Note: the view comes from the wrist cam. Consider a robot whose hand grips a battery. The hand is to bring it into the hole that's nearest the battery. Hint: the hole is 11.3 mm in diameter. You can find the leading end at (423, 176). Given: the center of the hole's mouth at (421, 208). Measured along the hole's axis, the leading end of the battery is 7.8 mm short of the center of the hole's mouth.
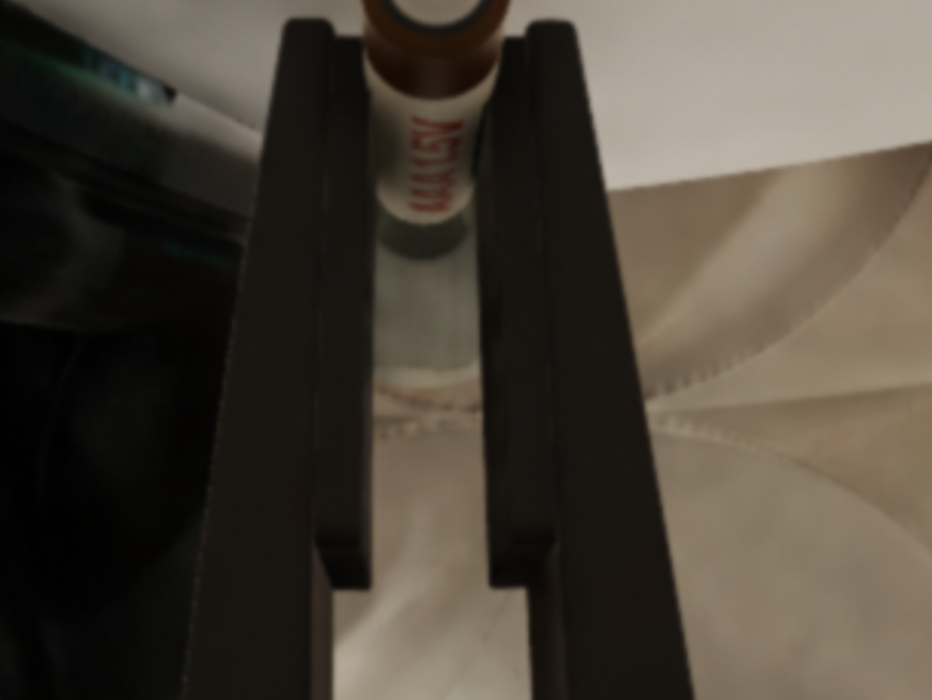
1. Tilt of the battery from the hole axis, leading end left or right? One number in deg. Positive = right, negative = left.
-1
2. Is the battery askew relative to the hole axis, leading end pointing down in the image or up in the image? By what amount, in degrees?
Down, 4°
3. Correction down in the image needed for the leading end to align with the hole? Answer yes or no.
Yes
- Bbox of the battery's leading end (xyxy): [372, 129, 474, 225]
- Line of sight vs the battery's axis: 18°
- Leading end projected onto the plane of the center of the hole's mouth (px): (423, 193)
